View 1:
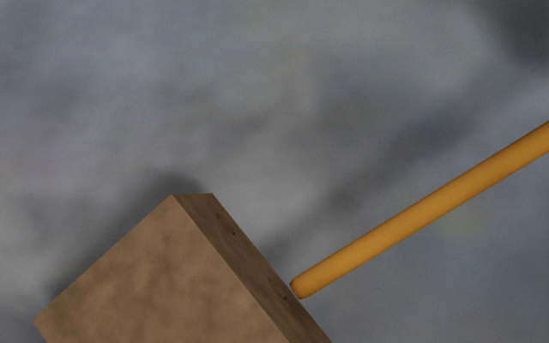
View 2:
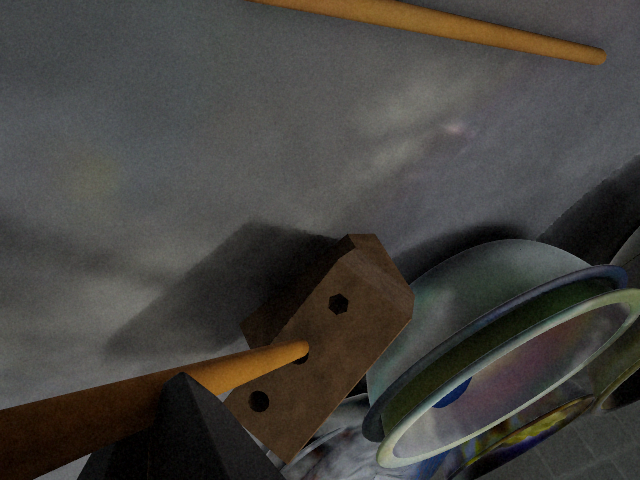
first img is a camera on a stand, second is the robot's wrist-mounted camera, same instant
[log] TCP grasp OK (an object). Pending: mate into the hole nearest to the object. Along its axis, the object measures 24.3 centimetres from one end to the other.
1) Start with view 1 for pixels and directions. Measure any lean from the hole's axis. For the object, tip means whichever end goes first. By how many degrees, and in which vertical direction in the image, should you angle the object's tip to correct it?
9° down

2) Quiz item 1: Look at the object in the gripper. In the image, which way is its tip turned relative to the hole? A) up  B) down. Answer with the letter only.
A

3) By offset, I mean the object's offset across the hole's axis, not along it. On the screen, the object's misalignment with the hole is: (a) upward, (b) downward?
(b) downward

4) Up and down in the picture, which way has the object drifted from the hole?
Down

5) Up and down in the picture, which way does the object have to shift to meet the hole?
Up

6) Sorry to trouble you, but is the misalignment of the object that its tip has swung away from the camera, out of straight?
No
